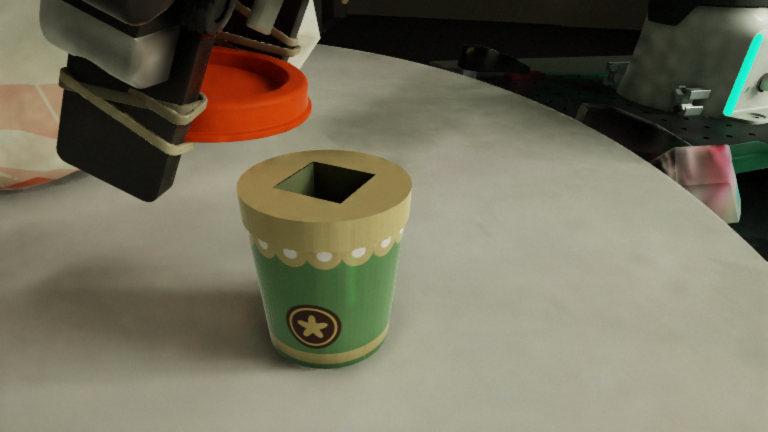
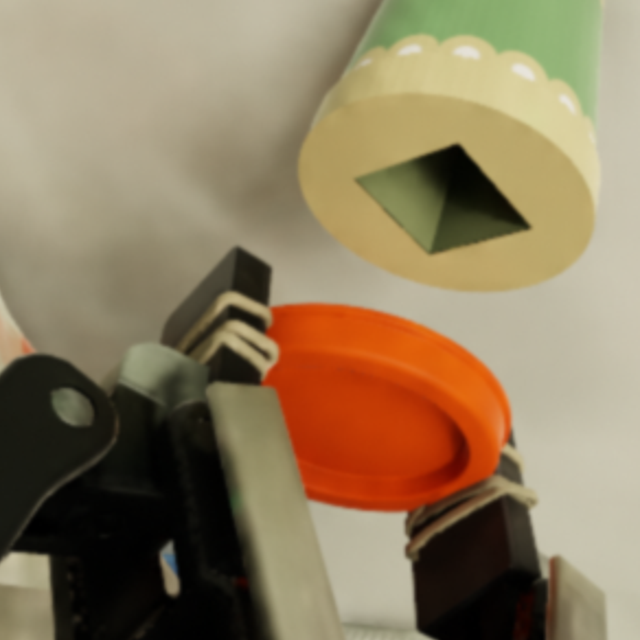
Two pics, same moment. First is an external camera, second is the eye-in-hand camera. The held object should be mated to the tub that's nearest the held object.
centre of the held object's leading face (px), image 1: [202, 100]
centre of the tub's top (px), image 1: [325, 180]
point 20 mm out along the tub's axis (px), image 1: [323, 107]
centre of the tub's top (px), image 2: [442, 203]
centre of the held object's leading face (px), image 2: [354, 400]
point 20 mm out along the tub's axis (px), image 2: [412, 309]
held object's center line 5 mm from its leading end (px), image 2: [348, 426]
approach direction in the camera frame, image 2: [0.25, -0.79, 0.56]
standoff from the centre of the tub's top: 22.4 mm
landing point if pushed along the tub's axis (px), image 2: [387, 291]
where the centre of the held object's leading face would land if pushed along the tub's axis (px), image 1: [214, 185]

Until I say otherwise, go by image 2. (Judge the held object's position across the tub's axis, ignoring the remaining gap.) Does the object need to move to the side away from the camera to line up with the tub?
No

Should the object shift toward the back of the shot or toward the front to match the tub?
Toward the front

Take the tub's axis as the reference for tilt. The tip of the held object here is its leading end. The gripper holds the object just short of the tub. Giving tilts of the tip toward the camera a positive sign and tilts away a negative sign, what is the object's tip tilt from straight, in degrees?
-5.2°

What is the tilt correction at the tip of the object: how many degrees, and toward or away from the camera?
5.2° toward the camera

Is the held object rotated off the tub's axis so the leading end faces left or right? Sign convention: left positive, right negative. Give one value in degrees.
3.6

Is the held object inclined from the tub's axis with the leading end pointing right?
no

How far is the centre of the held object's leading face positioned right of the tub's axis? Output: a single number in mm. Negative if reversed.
-4.7

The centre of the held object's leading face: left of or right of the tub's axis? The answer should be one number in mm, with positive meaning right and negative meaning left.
-4.7
